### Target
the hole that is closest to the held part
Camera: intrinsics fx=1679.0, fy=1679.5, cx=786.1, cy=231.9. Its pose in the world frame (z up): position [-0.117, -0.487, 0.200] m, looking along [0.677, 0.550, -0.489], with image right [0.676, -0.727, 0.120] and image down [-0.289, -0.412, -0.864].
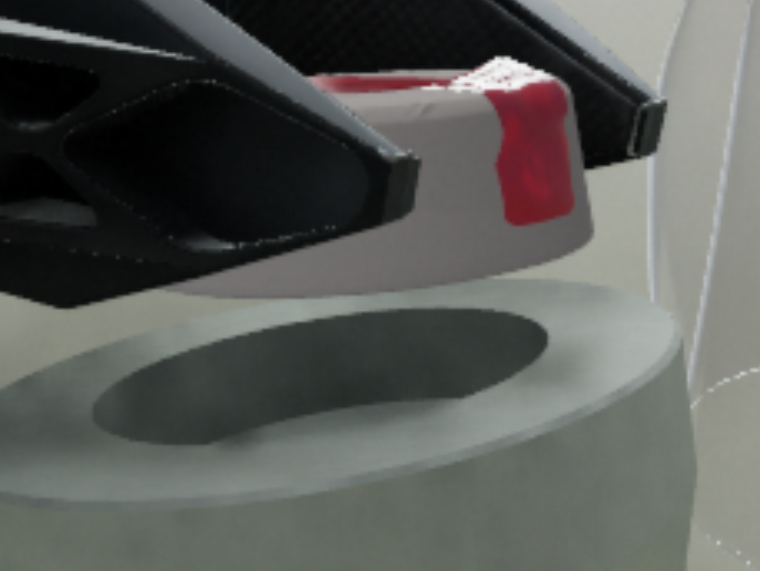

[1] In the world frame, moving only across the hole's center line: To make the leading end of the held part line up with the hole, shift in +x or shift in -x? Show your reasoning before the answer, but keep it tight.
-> Move right ≈ -5.6 mm, along [0.86, -0.49, 0.12]
Move away from the camera ≈ 2.5 mm, along [0.50, 0.80, -0.34]
x: -5.6 × 0.86 + 2.5 × 0.5 = -3.6 mm
So: -x
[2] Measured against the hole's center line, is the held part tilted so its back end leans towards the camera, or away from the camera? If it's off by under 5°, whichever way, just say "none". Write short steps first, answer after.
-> If it were straight, the held part would be seen about 79° from end-on
It's seen about 80° from end-on
Its back end leans 80 - 79 = 1° away from the camera, so its leading end points towards the camera
So: none
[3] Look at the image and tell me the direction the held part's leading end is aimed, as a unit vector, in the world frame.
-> [-0.13, -0.34, -0.93]
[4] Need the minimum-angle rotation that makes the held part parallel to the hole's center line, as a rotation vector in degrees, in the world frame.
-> [-1, -3, 1]
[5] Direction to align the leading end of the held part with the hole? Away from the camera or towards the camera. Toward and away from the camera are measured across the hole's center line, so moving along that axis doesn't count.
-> Away
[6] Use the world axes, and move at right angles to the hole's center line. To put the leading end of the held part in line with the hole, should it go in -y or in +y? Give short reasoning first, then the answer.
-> Move right ≈ -5.6 mm, along [0.86, -0.49, 0.12]
Move away from the camera ≈ 2.5 mm, along [0.50, 0.80, -0.34]
y: -5.6 × -0.49 + 2.5 × 0.8 = 4.7 mm
So: +y
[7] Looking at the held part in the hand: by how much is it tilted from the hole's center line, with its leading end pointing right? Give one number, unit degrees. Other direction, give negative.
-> -3
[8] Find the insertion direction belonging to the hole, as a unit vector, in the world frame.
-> [-0.07, -0.35, -0.93]
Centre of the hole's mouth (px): (326, 368)
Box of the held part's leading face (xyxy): [137, 212, 593, 300]
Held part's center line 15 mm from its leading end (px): (356, 85)
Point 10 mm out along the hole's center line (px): (309, 263)
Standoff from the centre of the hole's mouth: 10.8 mm
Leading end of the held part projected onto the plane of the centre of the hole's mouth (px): (389, 364)
